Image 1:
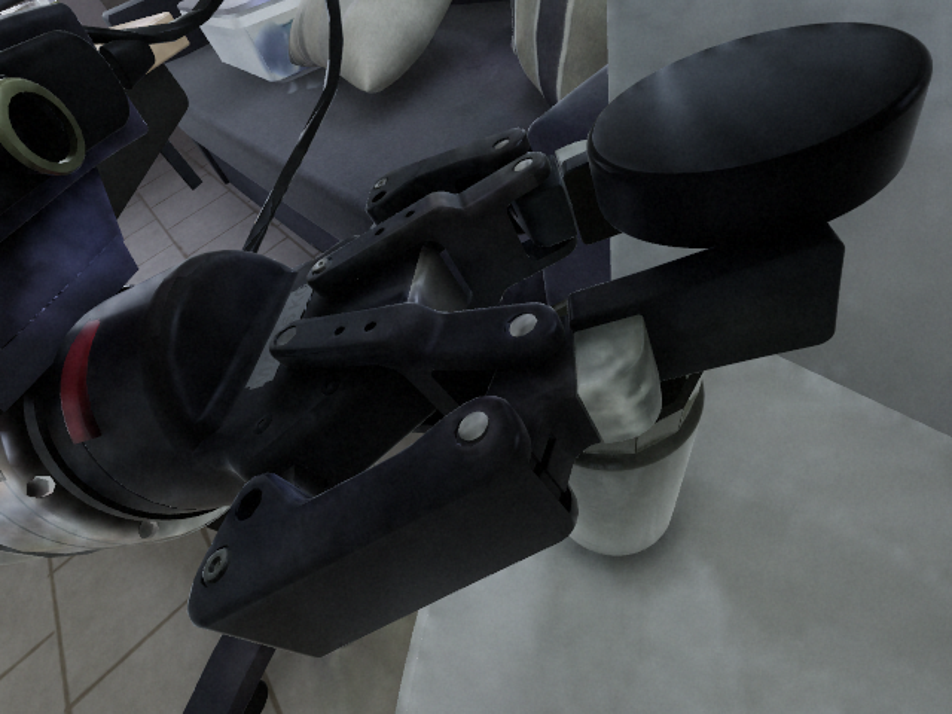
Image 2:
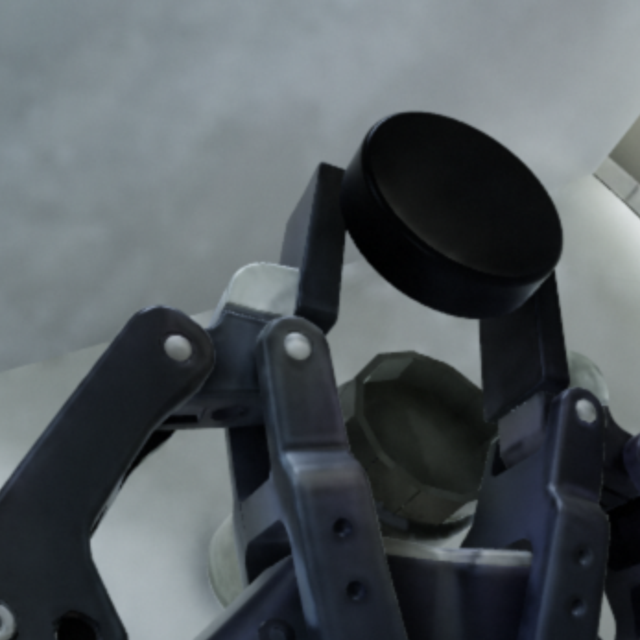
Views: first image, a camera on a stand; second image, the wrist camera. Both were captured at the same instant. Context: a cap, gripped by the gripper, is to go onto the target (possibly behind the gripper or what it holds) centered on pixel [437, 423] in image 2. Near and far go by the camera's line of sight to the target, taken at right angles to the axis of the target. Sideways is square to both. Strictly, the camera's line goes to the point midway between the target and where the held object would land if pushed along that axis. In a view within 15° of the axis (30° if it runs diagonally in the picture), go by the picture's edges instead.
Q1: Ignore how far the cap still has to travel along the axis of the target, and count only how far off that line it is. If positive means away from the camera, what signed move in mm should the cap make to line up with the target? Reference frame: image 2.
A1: -11.4 mm

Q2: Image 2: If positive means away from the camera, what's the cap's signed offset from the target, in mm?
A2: +11.4 mm

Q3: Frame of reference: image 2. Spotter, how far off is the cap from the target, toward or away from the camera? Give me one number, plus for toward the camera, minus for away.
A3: -11.4 mm

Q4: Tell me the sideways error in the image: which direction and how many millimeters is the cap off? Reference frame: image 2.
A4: Left, 25.8 mm

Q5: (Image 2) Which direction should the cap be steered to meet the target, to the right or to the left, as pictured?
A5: It should be steered to the right.

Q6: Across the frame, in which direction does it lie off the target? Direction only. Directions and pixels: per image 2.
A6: left

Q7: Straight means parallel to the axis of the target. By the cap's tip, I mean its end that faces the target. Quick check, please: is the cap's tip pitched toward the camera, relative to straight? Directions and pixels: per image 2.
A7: No

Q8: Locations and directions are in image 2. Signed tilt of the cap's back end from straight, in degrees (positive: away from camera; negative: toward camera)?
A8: -10°
